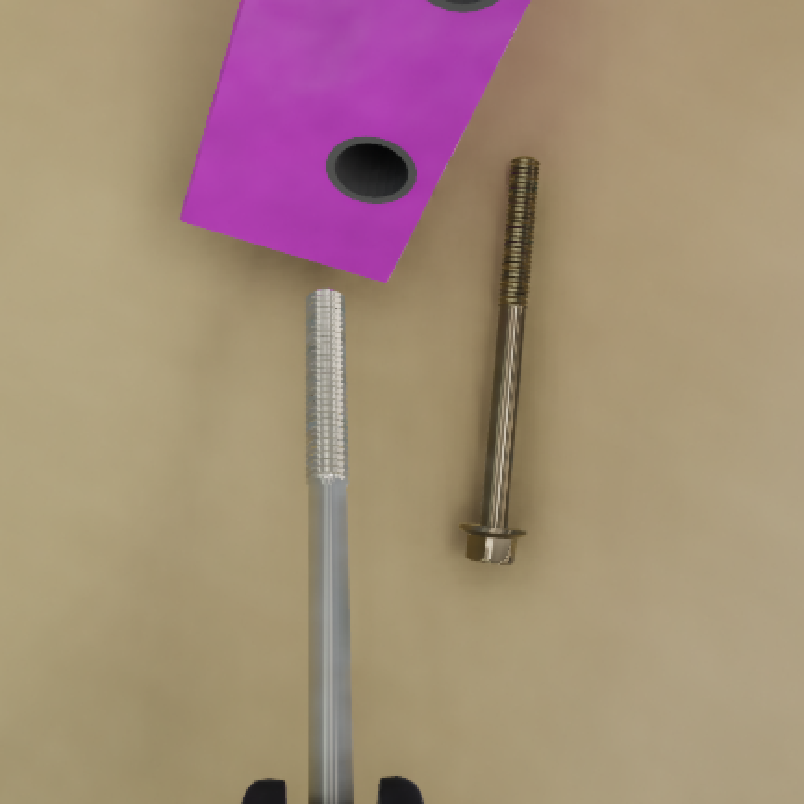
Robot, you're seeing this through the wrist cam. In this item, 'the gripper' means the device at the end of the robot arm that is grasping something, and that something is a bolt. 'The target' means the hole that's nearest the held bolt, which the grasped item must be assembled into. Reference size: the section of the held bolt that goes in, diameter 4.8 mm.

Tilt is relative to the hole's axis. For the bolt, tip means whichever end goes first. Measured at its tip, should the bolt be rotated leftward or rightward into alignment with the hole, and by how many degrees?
Rightward, 10°
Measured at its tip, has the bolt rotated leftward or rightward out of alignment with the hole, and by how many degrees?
Leftward, 10°
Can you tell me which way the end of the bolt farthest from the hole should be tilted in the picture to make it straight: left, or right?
Left
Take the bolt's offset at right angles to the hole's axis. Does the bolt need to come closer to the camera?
Yes.
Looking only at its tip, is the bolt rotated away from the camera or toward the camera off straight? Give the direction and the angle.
Toward the camera, 6°
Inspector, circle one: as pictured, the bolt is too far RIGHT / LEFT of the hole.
Left
